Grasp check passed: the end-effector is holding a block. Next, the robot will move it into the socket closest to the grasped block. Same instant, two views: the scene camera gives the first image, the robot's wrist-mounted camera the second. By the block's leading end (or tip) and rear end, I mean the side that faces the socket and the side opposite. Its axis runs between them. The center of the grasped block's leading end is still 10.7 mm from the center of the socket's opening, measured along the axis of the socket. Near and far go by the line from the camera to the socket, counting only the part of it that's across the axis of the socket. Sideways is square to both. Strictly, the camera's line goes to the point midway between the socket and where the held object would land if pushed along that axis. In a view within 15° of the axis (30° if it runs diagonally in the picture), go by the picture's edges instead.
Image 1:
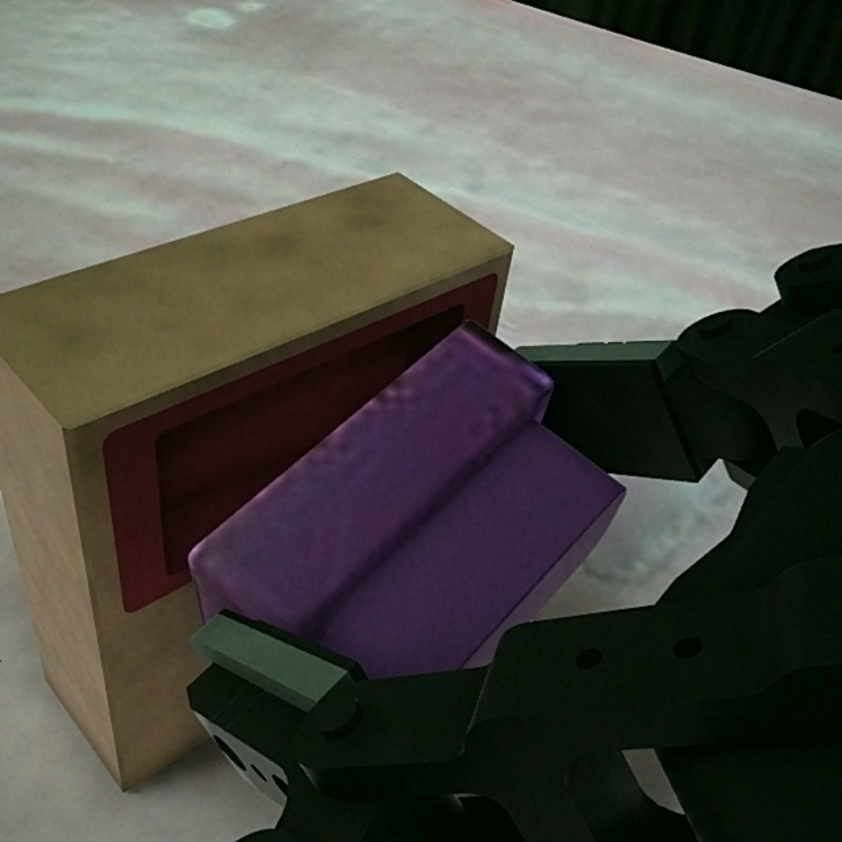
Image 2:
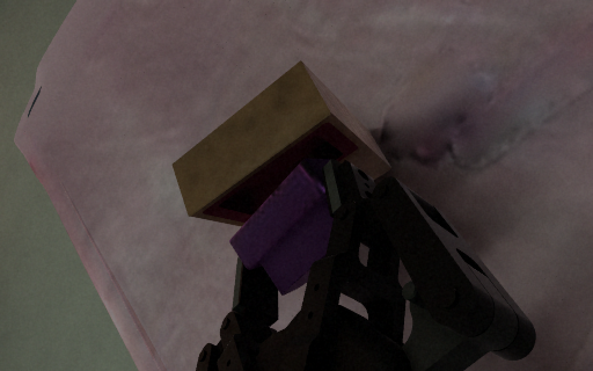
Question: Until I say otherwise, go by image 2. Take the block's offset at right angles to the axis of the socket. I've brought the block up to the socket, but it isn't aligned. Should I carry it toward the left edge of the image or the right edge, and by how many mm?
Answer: The right edge, 4.6 mm

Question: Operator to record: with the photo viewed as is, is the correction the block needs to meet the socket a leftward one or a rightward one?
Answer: Rightward

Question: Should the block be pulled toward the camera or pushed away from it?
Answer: pulled

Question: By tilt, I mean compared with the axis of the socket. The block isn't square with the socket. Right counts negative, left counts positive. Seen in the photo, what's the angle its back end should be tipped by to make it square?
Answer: 11°

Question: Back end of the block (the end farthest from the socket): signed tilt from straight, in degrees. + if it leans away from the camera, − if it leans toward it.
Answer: 5°

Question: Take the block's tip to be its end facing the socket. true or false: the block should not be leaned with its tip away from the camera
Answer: false

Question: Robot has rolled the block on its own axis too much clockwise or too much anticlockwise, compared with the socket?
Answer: anticlockwise

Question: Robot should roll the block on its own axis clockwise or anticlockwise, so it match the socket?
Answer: clockwise
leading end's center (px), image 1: (340, 474)
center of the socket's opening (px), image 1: (322, 434)
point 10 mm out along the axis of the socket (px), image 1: (358, 466)
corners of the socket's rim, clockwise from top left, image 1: (154, 435), (465, 301), (442, 433), (166, 579)
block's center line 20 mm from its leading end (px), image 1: (429, 548)
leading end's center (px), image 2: (281, 200)
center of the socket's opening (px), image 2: (281, 179)
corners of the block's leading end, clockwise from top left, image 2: (304, 157), (335, 159), (264, 233), (227, 242)
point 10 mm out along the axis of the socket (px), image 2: (289, 195)
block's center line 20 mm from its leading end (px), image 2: (304, 231)
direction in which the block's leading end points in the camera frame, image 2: [-0.57, -0.75, 0.34]
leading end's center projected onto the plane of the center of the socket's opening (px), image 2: (274, 183)
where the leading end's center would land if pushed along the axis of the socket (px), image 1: (302, 438)
